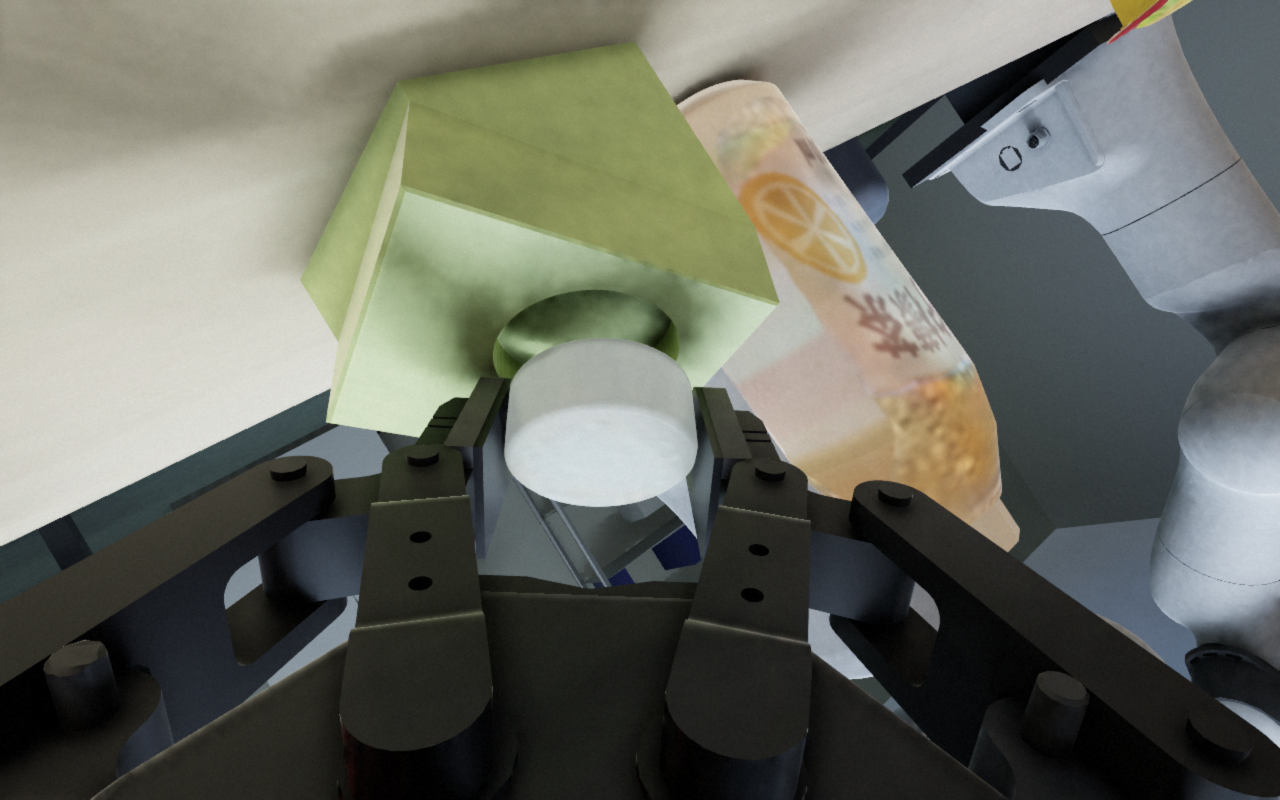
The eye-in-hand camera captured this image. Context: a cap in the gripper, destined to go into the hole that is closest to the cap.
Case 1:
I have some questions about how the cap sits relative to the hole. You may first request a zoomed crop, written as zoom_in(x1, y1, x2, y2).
zoom_in(360, 190, 780, 610)
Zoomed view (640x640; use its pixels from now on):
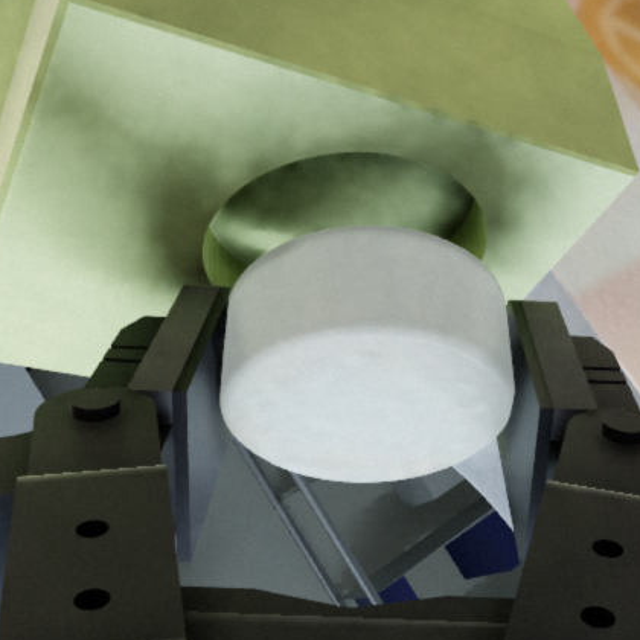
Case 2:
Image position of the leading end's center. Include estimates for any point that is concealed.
(367, 314)
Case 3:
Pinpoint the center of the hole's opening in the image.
(346, 253)
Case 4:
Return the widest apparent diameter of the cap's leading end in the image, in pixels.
277
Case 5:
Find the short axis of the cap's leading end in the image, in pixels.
167
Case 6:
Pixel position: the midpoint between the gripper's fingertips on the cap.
(368, 371)
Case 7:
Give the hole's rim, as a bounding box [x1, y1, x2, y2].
[202, 152, 486, 335]
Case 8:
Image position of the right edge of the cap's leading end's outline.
(505, 308)
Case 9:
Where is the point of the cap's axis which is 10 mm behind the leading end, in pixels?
(367, 373)
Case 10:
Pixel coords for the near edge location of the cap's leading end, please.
(357, 221)
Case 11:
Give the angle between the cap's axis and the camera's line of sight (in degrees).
53
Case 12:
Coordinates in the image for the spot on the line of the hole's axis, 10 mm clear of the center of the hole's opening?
(352, 309)
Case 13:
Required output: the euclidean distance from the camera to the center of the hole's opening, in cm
15.7 cm
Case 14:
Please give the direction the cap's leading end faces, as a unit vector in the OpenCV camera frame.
[-0.04, -0.80, 0.59]
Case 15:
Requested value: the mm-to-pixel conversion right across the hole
7.1
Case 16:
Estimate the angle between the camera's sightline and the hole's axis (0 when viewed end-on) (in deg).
51
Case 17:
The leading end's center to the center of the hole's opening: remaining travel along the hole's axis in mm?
8.3 mm
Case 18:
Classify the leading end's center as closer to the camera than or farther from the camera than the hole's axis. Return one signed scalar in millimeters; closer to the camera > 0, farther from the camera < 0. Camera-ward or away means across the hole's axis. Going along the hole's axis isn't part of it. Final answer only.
-3.8
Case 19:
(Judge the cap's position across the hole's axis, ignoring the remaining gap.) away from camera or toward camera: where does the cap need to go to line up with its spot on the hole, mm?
toward camera, 3.8 mm
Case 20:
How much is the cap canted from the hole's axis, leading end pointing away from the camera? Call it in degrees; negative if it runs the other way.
1
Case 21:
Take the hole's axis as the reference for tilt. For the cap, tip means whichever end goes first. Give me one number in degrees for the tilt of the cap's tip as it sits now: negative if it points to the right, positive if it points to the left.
-5°
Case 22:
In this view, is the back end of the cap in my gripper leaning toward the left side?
Yes
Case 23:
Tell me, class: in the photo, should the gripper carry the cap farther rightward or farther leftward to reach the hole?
It should carry it farther leftward.
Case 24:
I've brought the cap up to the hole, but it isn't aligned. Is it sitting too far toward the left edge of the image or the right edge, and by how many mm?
The right edge, 1.9 mm
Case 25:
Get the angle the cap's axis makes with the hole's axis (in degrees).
5
